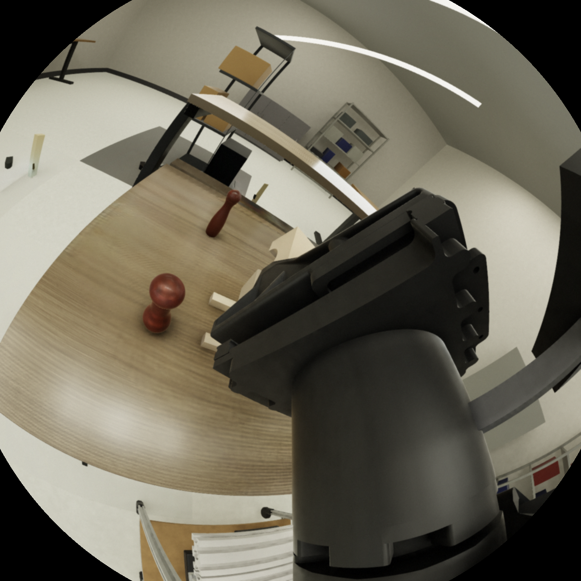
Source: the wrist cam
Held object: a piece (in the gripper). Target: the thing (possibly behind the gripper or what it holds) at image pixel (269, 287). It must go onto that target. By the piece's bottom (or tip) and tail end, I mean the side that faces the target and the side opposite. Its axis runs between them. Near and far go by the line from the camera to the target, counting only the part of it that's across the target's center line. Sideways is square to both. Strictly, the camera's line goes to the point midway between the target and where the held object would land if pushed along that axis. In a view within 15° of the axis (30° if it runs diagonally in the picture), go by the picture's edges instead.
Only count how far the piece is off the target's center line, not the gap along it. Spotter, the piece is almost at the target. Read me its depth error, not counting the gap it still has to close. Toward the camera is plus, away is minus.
-3.0 mm
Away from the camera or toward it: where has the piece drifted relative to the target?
Away from it
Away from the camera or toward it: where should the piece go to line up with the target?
Toward it
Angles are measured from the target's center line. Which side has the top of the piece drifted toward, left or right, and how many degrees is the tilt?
Right, 15°
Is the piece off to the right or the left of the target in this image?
The left
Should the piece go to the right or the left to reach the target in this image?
The right
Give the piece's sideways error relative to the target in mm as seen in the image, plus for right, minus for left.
-3.7 mm
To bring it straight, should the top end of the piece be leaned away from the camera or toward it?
Lean it 2 degrees away from the camera.
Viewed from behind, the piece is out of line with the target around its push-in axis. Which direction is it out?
Clockwise
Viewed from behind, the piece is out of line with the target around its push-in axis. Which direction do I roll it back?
Counterclockwise
